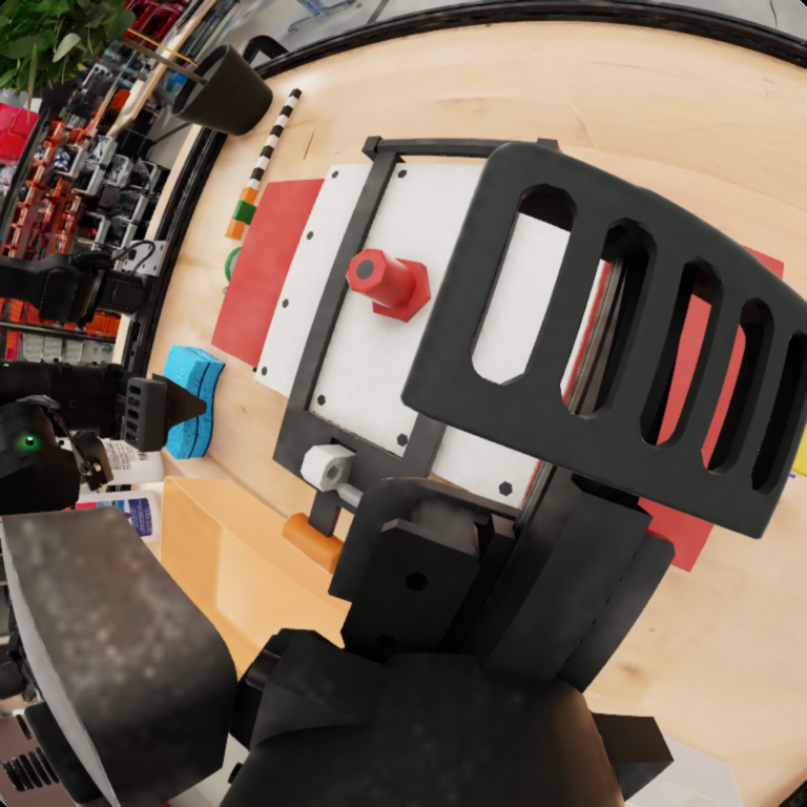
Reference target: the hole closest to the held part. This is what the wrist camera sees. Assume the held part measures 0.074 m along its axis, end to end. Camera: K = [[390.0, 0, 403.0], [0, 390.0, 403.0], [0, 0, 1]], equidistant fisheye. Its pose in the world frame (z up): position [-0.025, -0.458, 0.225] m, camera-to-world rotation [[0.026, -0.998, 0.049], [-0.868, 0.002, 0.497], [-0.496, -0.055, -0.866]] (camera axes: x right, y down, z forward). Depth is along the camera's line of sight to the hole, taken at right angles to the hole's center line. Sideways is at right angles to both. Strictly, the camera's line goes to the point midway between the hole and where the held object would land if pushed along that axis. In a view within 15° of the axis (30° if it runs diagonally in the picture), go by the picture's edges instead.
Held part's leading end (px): [337, 486]
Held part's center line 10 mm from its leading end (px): [355, 497]
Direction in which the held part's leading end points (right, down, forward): [-0.80, -0.34, 0.49]
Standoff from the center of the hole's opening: 3.5 mm
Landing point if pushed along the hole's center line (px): [331, 482]

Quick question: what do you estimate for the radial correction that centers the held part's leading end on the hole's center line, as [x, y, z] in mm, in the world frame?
[3.9, -1.4, -0.1]

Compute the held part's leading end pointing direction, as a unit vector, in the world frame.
[0.34, 0.94, -0.01]

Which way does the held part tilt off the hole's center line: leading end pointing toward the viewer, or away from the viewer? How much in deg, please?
Away, 1°

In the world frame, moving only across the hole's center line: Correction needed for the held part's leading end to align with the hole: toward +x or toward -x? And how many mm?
+x, 3.9 mm
